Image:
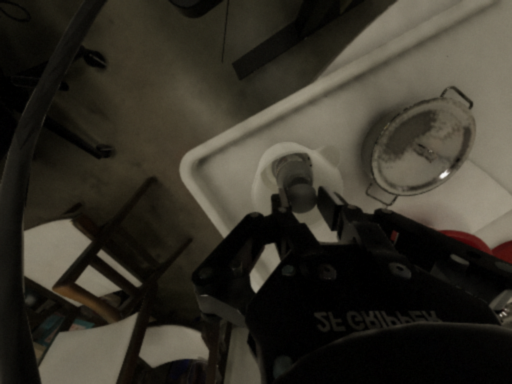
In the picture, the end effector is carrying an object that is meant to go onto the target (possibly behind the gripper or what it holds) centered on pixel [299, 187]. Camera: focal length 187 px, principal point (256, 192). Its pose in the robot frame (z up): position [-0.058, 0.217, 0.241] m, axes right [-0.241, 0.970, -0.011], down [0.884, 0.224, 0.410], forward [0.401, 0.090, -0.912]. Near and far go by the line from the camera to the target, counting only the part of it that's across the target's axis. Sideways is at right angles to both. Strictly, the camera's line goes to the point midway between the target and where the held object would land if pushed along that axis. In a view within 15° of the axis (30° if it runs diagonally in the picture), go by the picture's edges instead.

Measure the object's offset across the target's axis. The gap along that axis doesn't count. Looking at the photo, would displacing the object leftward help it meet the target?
No
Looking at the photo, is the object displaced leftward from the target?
Yes
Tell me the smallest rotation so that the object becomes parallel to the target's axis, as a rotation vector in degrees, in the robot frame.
[4, -14, 0]
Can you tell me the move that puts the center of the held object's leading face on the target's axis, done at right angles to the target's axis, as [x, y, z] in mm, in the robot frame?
[-5.6, -0.6, 0.0]
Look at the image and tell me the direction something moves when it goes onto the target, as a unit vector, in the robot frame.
[0.00, 0.00, -1.00]
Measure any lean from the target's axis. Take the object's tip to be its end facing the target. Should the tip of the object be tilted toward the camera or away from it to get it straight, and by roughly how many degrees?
Away from the camera, 13°
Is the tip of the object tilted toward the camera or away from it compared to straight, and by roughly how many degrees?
Toward the camera, 13°
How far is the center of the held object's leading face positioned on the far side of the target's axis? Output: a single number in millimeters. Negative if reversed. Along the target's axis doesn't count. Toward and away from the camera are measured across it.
+4.6
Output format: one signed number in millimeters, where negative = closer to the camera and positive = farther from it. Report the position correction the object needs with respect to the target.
-4.6
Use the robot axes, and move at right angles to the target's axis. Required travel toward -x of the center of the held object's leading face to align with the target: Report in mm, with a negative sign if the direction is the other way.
+5.6
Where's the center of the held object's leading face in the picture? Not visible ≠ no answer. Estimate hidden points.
(299, 196)
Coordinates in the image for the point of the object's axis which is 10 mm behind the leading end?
(302, 204)
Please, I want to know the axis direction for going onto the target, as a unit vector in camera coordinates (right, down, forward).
[0.01, -0.41, 0.91]
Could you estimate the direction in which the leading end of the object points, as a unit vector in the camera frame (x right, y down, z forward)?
[0.00, -0.63, 0.78]
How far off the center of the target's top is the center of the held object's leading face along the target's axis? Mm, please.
9.2 mm
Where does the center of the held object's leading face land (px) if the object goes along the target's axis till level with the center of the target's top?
(297, 192)
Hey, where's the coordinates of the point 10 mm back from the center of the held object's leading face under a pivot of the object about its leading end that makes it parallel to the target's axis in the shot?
(302, 201)
